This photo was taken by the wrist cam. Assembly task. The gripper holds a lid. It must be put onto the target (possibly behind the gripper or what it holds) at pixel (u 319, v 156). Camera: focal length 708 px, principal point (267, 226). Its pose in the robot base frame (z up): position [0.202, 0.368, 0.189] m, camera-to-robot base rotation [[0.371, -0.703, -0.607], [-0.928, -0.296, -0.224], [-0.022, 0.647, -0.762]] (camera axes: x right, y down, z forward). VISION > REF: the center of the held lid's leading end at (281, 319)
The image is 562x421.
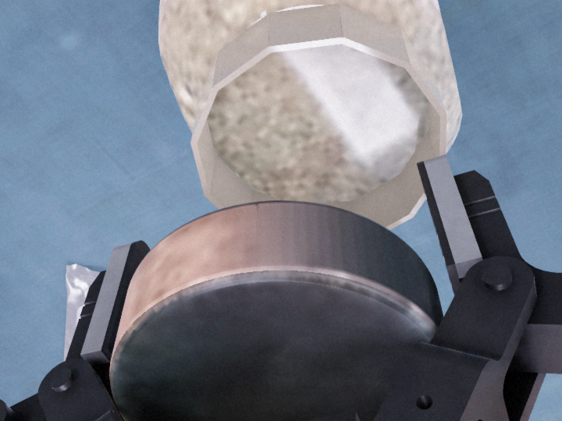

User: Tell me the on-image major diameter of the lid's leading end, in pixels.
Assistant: 311
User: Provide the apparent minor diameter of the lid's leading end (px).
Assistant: 214
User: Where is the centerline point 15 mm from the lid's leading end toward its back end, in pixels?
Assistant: (281, 375)
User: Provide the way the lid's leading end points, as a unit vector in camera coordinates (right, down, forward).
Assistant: [0.02, -0.64, 0.77]
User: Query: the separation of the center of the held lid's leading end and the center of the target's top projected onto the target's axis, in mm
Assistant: 33
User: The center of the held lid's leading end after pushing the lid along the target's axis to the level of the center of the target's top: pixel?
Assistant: (282, 220)
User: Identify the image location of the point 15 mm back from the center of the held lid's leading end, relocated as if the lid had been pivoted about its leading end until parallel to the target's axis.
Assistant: (281, 376)
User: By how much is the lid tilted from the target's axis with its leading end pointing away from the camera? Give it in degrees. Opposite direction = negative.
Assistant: 1
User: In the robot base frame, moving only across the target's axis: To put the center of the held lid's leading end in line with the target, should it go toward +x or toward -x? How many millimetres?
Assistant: 21 mm +x
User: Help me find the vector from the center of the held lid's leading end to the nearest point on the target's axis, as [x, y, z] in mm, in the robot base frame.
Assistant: [20.9, -0.4, 0.0]
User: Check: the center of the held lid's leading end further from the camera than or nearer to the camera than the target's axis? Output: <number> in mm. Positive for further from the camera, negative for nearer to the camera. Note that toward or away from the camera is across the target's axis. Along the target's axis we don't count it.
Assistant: 19
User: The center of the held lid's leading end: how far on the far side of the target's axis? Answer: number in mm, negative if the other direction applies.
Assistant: 19
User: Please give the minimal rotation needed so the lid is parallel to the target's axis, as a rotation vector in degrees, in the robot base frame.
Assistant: [0, -1, 0]
